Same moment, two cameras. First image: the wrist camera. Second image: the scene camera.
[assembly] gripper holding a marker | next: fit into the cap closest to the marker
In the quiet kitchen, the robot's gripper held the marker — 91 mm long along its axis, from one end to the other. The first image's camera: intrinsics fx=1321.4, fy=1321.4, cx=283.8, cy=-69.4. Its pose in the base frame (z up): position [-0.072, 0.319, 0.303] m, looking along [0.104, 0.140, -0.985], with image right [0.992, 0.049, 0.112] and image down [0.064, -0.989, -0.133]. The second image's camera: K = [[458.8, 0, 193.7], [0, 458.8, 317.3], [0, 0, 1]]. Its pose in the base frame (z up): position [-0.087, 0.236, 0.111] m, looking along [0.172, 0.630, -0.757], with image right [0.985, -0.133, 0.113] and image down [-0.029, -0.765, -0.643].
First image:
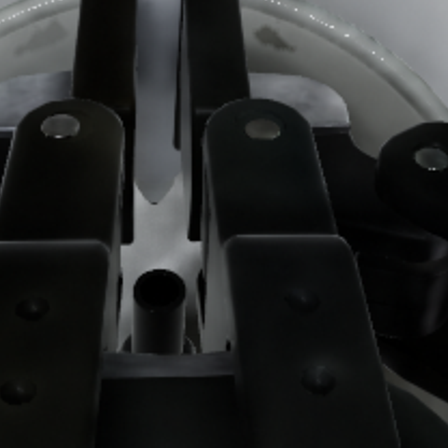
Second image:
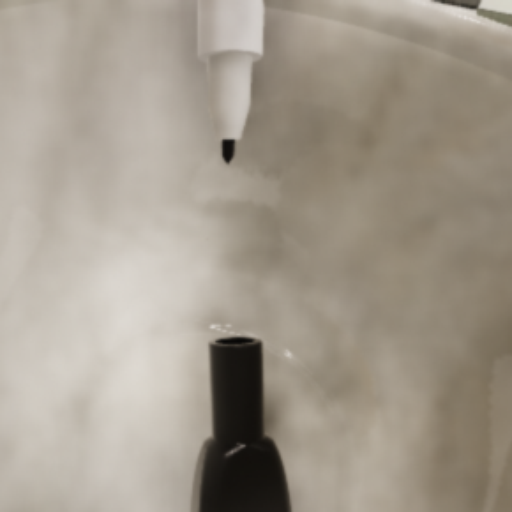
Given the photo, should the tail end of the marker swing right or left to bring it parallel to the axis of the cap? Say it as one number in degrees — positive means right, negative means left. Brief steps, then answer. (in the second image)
Leading end at (227, 165)
20 mm back along its center line: (230, 28)
If it were straight, that would be at (223, 38)
The difference has a component of 7.3 px right
At about 6.34 px/mm, that's 7.3 / 6.34 = 1.2 mm
Its tail end leans asin(1.2 / 20) = 3° that way, so its leading end points left
Answer: -3

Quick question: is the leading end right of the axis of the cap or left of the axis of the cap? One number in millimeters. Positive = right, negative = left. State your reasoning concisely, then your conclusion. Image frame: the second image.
Leading end at (227, 165), cap at (235, 341)
Gap along the axis ≈ 30.7 mm
Pushed straight in, it lands at (234, 346)
Its miss has a component of 1.3 px left
Scale that way ≈ 5.55 px/mm
Offset = 1.3 / 5.55 = 0.2 mm
Answer: -0.2

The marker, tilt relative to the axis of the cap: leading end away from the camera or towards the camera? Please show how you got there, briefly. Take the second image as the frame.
If it were straight, the marker would be seen about 102° from end-on
It's seen about 90° from end-on
Its tail end leans 102 - 90 = 12° towards the camera, so its leading end points away from the camera
Answer: away

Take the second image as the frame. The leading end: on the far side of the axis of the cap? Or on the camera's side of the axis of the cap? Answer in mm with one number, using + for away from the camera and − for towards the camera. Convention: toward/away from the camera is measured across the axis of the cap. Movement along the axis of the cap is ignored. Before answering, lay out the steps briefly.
The second image: leading end at (227, 165), cap at (235, 341)
The first image: leading end at (153, 203), cap at (159, 290)
Let g be the gap along the axis, d the offset away from the second image's camera, and s the offset to the right in the second image
s ≈ -0.2 mm
In the second image it looks 29.5 mm out along the axis: 0.99 g + 0.16 d = 29.5
In the first image it looks 14.3 mm out along the axis: 0.6 g + 0.78 d - 0.2 s = 14.3
Solving: g = 30.7 mm, d = -5.3 mm
Answer: -5.3
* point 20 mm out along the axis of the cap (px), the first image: (162, 221)
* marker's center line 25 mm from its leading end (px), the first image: (156, 126)
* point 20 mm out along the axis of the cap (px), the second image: (231, 232)
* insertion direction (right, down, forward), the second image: [0.04, 0.99, 0.11]
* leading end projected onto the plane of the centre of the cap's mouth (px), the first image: (150, 312)
